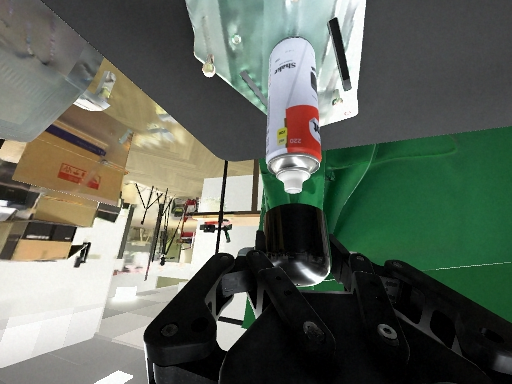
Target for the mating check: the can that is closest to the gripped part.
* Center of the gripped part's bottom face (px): x=294, y=219
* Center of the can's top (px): x=293, y=191
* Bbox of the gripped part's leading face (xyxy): [263, 203, 326, 231]
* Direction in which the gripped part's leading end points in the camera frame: [0.07, -0.82, 0.57]
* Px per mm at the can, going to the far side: 0.3
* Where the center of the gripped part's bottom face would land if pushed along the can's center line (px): x=293, y=191
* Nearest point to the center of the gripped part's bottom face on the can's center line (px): x=293, y=219

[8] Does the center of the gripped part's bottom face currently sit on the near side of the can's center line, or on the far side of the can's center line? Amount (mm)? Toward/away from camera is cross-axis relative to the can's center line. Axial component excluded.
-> Unclear from this view: probably between 3.0 mm to the near side and 10.0 mm to the far side. I'd look again from closer, or from another side.

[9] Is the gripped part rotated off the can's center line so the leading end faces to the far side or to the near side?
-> Far side

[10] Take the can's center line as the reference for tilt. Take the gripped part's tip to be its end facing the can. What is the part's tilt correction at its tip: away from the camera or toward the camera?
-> The tip needs 17° toward the camera.

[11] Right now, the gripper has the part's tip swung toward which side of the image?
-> Left

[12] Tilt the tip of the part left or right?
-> Right
